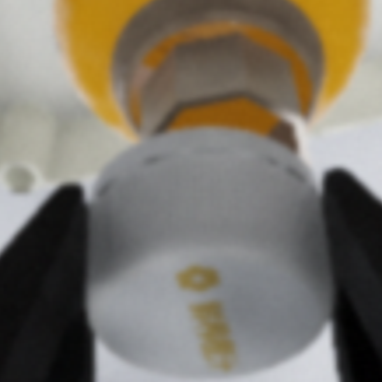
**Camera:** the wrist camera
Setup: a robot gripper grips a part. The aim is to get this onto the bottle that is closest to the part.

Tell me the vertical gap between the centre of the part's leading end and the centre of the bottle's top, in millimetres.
12
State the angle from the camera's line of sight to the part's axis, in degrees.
49
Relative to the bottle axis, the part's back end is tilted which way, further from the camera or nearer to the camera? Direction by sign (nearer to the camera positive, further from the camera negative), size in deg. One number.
-7
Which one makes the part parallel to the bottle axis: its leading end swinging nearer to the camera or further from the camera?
Further
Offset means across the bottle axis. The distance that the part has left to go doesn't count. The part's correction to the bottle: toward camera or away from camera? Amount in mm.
Away from camera, 2 mm.
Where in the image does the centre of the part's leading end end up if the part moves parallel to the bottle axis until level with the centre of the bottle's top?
[201, 152]
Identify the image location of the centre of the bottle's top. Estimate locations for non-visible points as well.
[227, 160]
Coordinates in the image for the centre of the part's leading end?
[205, 207]
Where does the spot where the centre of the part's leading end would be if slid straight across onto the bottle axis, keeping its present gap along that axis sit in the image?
[233, 215]
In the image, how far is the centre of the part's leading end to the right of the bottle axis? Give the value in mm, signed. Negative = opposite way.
-4
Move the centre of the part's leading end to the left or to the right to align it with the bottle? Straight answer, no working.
Right
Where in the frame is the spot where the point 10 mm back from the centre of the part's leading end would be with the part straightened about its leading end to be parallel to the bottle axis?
[208, 258]
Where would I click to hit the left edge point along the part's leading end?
[90, 213]
